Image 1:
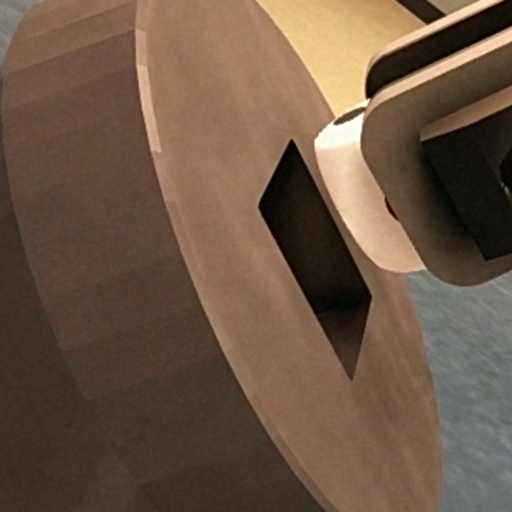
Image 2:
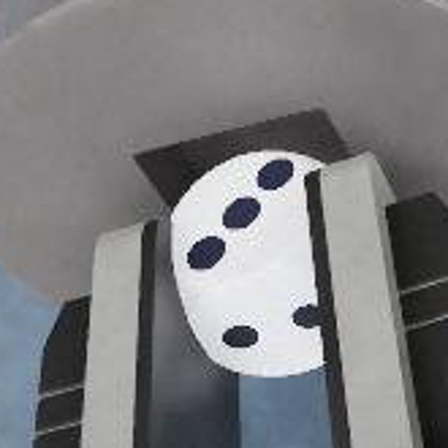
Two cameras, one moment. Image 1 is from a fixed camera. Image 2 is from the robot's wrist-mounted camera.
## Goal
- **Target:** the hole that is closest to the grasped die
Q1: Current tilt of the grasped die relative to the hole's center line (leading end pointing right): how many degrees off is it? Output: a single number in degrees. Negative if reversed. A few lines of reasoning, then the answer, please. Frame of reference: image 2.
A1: Leading end at (269, 203)
10 mm back along its center line: (272, 276)
If it were straight, that would be at (267, 282)
The difference has a component of 4.9 px right
At about 9.75 px/mm, that's 4.9 / 9.75 = 0.5 mm
Its rear end leans asin(0.5 / 10) = 3° that way, so its leading end points left
Final answer: -3
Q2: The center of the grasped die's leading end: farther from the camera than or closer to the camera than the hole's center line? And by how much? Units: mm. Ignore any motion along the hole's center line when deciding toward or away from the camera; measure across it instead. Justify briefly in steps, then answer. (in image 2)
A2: Image 2: leading end at (269, 203), hole at (264, 191)
Image 1: leading end at (349, 204), hole at (321, 256)
Let g be the gap along the axis, d the offset away from image 2's camera, and s the offset to the right in image 2
s ≈ 0.6 mm
In image 2 it looks 1.3 mm out along the axis: 0.8 g + 0.6 d = 1.3
In image 1 it looks -4.4 mm across the axis (down is positive): 1.0 d + 0.06 s = -4.4
Solving: g = 5.0 mm, d = -4.4 mm
Final answer: closer, 4.4 mm
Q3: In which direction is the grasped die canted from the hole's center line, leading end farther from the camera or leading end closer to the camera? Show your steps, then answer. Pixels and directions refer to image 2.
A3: If it were straight, the grasped die would be seen about 53° from end-on
It's seen about 47° from end-on
Its rear end leans 53 - 47 = 6° closer to the camera, so its leading end points farther from the camera
Final answer: farther
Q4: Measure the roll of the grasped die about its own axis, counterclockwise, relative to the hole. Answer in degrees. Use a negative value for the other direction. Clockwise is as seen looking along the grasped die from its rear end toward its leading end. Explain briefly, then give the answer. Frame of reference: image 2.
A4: Across its leading end, its midline runs from (199, 225) to (341, 181)
Matched to the hole, that would run from (199, 225) to (341, 181)
So it's rolled about 0°
Final answer: 0
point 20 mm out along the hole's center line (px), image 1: (485, 199)
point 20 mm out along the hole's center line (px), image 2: (260, 348)
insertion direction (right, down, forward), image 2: [0.00, -0.69, 0.72]
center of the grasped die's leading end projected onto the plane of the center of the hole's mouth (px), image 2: (270, 166)
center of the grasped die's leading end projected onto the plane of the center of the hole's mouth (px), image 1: (308, 219)
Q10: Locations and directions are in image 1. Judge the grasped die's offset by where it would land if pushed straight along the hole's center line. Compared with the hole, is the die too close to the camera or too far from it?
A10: Too far
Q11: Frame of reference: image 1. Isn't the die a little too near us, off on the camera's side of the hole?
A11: No
